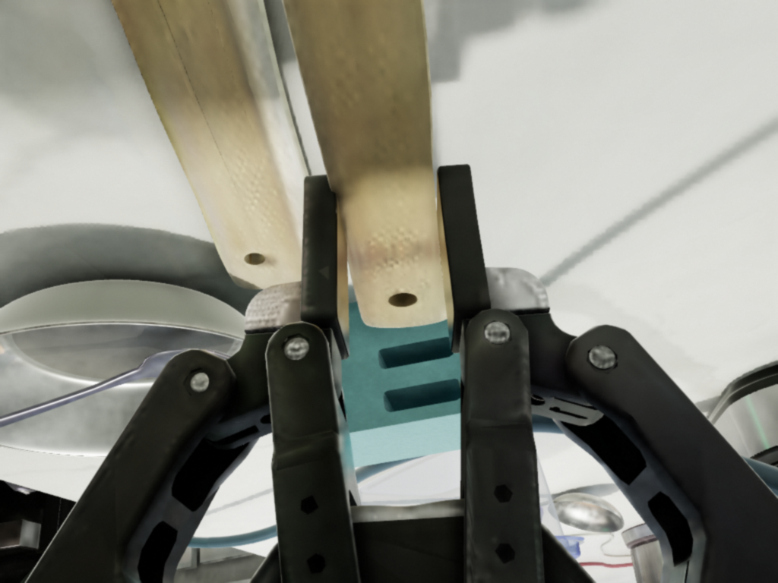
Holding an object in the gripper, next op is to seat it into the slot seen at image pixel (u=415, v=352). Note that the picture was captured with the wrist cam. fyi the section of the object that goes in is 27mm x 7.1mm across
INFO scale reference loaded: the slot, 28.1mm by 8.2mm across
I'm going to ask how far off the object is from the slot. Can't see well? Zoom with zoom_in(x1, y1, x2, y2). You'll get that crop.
zoom_in(210, 50, 590, 430)
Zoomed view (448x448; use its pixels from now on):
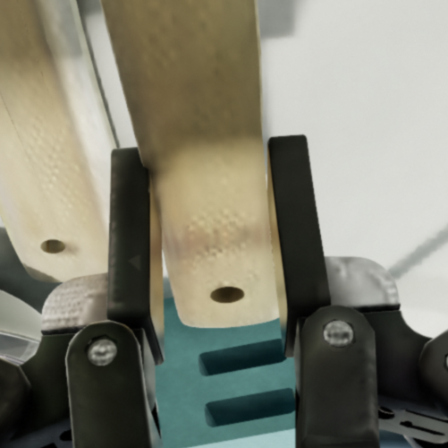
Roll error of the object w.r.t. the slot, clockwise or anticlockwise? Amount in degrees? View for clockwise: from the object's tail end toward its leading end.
clockwise, 3.9°
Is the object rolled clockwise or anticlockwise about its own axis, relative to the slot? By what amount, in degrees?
clockwise, 3.9°
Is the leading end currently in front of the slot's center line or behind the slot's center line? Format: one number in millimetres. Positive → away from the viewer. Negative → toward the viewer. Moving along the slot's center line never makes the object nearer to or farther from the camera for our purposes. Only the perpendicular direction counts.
-8.5
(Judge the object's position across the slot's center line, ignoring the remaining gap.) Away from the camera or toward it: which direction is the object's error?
Toward the camera.
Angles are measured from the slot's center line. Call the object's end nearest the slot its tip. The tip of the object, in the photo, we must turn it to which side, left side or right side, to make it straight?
right
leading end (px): (233, 317)
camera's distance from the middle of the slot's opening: 25.7 cm
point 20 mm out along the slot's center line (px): (232, 330)
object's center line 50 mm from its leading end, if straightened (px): (196, 214)
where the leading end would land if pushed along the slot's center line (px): (255, 379)
